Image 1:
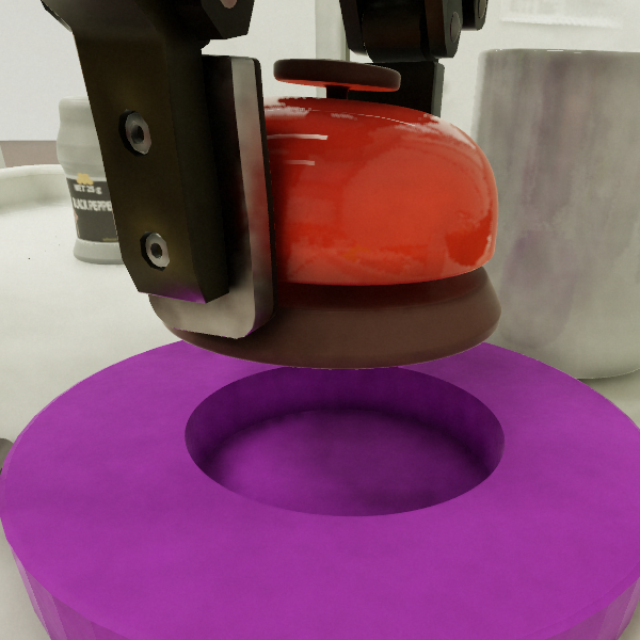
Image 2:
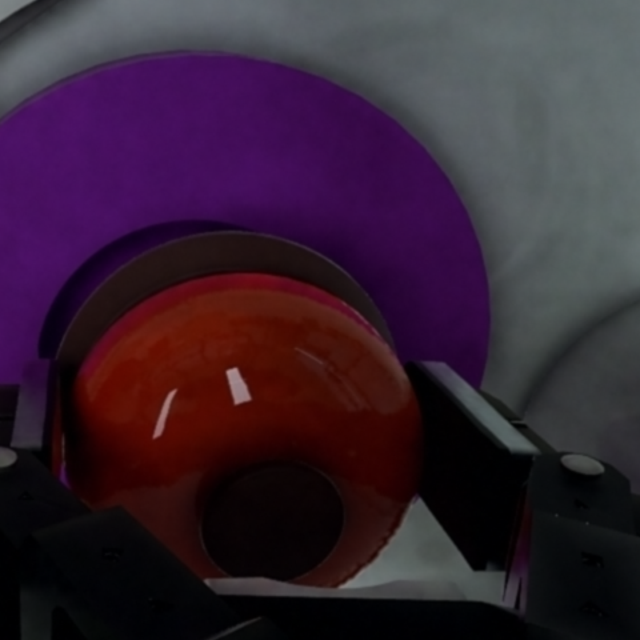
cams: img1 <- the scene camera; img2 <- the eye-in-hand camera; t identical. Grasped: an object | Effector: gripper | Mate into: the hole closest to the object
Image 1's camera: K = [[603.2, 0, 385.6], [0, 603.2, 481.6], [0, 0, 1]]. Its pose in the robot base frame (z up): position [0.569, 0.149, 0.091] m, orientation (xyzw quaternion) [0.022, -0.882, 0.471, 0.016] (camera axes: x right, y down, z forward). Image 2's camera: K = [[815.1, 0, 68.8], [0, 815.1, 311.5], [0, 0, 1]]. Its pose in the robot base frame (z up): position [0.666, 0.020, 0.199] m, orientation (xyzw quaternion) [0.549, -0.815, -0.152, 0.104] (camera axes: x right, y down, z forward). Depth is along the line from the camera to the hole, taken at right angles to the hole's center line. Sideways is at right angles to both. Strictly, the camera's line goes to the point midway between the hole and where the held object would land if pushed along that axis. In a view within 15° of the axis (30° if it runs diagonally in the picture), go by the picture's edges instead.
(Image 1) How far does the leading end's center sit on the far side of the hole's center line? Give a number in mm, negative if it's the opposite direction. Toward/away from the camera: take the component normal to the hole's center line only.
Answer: +5
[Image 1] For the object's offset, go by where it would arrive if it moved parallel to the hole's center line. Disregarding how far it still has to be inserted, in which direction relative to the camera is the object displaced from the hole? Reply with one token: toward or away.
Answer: away
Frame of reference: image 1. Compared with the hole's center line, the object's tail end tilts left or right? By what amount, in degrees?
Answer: 0 degrees
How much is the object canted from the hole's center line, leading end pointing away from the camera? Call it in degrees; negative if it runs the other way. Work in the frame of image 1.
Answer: -1
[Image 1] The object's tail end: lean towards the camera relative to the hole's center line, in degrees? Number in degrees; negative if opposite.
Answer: -1
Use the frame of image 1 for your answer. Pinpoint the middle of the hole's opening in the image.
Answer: [347, 423]
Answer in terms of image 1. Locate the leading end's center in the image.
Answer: [333, 310]
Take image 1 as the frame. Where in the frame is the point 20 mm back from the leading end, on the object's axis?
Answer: [332, 210]
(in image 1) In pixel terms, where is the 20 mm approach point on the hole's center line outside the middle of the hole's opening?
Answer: [348, 341]
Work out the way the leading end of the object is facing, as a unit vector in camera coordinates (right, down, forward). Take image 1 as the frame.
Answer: [-0.04, 0.84, 0.54]
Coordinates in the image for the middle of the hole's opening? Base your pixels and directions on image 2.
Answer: [186, 369]
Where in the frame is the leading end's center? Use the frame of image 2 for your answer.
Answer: [219, 398]
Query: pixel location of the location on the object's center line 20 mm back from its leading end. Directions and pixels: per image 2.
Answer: [239, 447]
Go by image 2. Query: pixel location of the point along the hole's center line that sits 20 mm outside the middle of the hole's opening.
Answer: [199, 409]
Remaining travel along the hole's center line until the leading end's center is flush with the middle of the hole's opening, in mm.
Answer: 25 mm
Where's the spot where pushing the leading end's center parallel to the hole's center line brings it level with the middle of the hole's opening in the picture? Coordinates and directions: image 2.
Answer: [200, 349]
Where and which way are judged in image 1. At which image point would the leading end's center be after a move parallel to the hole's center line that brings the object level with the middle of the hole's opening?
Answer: [333, 413]
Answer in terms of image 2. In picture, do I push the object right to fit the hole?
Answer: No
